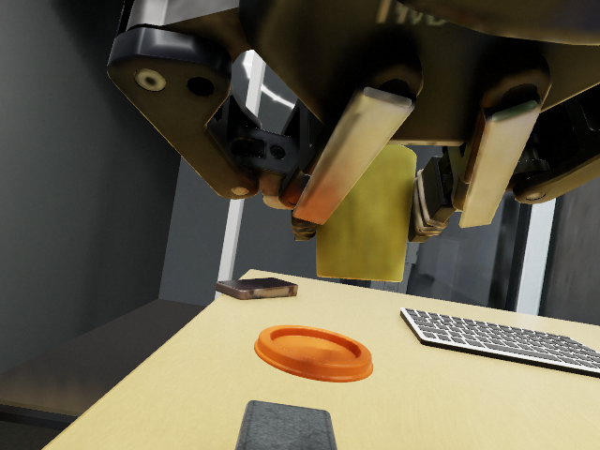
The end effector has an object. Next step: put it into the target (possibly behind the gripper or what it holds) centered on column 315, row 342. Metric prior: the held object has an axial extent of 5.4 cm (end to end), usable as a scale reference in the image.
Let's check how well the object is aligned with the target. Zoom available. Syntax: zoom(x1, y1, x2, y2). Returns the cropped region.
zoom(210, 100, 550, 440)
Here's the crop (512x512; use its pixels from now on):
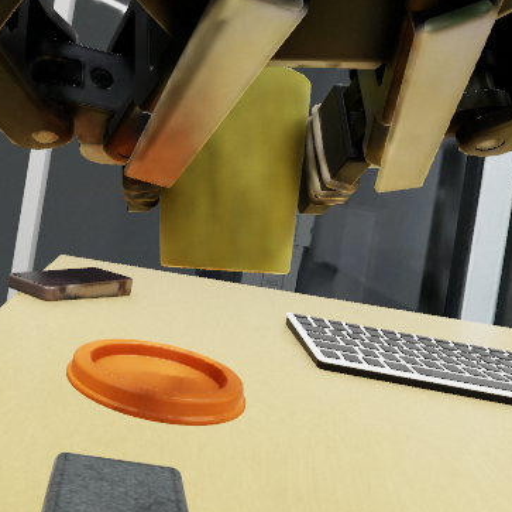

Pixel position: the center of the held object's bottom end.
(223, 270)

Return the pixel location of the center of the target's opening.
(158, 365)

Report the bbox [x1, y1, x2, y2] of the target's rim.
[92, 343, 225, 392]

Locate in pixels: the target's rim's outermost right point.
(227, 379)

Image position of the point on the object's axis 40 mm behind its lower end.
(229, 133)

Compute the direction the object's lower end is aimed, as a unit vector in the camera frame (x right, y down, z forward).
[-0.07, 0.99, -0.14]

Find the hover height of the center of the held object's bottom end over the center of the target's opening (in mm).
30.5 mm

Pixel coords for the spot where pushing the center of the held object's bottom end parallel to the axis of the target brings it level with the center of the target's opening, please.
(206, 375)

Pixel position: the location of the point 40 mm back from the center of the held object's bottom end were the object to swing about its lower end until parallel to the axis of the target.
(246, 131)

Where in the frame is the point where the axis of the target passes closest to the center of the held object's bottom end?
(175, 261)

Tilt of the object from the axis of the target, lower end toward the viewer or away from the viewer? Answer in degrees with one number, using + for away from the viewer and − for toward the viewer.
-8

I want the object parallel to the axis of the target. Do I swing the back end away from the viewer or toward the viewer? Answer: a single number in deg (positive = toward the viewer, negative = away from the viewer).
+8

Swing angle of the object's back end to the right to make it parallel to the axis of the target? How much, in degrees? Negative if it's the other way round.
+6

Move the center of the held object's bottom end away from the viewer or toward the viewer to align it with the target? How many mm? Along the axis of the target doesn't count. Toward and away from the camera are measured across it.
Away, 0.5 mm

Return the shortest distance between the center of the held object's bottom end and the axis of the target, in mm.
13.9 mm
